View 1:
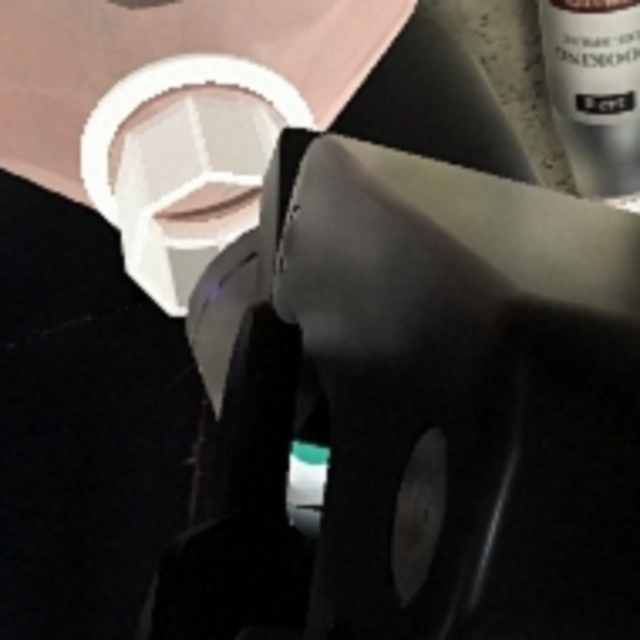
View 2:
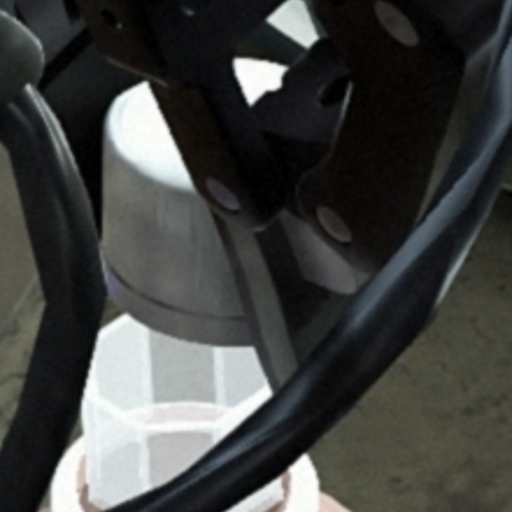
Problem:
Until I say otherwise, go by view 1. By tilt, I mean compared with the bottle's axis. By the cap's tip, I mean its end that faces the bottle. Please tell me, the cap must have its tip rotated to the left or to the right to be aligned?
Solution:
To the right.
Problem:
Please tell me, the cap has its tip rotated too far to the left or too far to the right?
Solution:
Too far to the left.
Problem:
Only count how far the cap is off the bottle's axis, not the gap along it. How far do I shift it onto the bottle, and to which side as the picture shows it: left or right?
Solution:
8 mm to the left
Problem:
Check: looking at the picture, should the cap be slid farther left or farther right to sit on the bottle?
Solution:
Farther left
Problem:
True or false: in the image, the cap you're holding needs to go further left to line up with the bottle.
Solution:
True
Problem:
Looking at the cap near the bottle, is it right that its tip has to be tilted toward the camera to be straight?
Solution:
No
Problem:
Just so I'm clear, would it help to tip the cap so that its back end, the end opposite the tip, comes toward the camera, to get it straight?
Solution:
Yes
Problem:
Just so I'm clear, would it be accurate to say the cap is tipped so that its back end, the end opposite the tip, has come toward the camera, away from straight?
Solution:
No
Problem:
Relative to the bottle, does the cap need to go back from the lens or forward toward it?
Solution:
Forward toward the lens, 4 mm.
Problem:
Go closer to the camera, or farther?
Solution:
Closer.
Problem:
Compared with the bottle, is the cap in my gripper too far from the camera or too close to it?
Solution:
It's too far from the camera.
